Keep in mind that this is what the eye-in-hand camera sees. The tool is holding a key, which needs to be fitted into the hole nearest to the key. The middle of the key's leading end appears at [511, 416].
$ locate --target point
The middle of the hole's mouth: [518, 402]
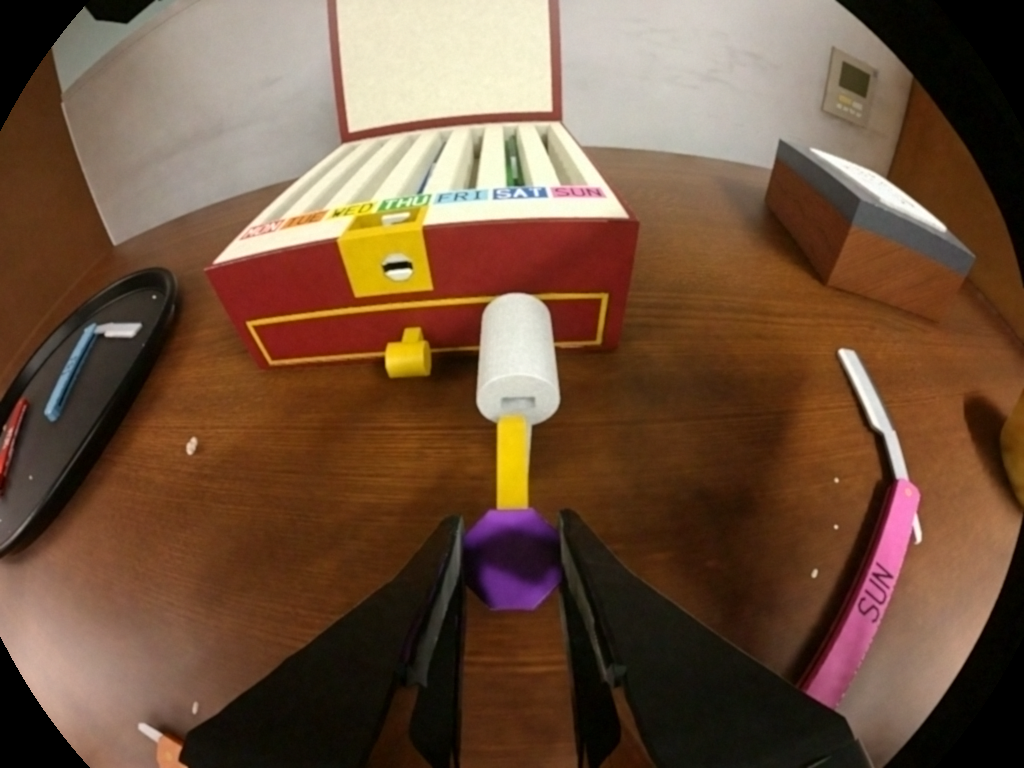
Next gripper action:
Swing the key's rear end 13.4° closer to the camera, pivoting on its leading end. Twist it 6.5° clockwise, as seen from its rear end. Shift the key 1.9 mm right. Then push it straight in.

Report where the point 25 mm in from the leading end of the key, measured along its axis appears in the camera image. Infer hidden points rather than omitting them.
[512, 501]

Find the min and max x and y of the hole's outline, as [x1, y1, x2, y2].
[500, 396, 535, 408]

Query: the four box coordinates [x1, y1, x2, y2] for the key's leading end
[499, 413, 524, 418]

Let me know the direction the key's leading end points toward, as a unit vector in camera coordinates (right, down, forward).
[-0.01, -0.88, 0.47]

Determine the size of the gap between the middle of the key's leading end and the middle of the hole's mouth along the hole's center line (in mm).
4.9

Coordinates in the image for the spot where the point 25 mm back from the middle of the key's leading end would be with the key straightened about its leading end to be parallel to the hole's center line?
[512, 494]

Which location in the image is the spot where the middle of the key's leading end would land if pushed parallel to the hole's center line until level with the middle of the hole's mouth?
[511, 402]
